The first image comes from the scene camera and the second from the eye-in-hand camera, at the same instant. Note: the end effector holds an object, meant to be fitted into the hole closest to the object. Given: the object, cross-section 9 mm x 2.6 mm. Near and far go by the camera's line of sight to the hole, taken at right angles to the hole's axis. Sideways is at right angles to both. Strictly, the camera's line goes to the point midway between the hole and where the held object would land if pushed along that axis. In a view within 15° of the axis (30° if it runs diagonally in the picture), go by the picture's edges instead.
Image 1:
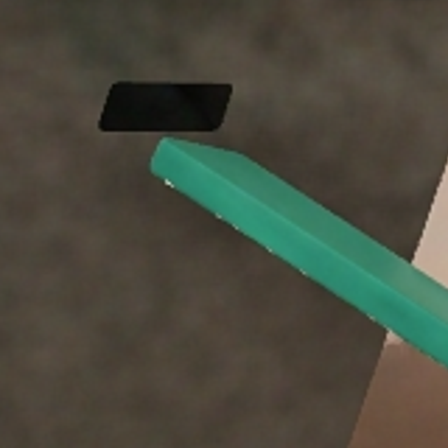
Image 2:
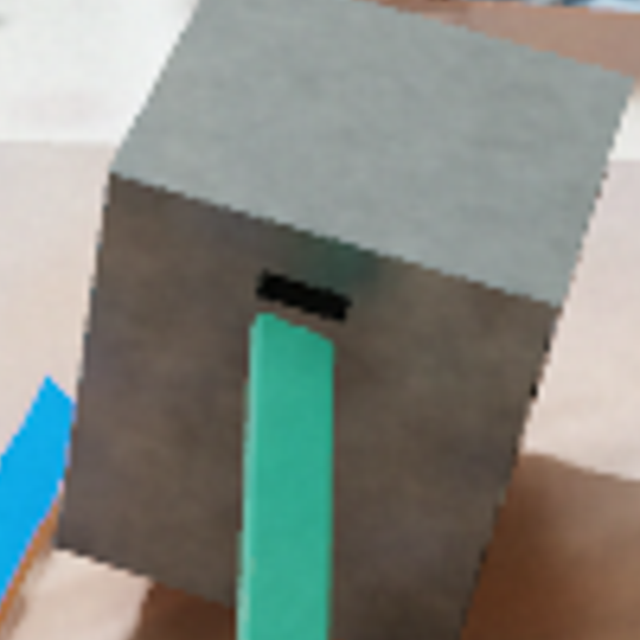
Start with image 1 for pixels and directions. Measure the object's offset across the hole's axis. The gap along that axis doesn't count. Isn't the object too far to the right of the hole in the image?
No

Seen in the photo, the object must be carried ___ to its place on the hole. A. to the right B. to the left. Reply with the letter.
A

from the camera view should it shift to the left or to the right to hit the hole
to the right

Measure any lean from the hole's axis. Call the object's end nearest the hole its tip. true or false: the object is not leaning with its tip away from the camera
true

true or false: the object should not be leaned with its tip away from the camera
false

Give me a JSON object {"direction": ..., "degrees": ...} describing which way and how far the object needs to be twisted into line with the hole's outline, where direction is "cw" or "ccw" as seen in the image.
{"direction": "ccw", "degrees": 15}

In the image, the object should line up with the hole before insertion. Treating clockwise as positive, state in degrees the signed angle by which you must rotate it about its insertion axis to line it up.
-15°

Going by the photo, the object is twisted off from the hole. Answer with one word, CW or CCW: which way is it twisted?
CW

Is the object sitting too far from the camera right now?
Yes

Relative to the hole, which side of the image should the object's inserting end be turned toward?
Right
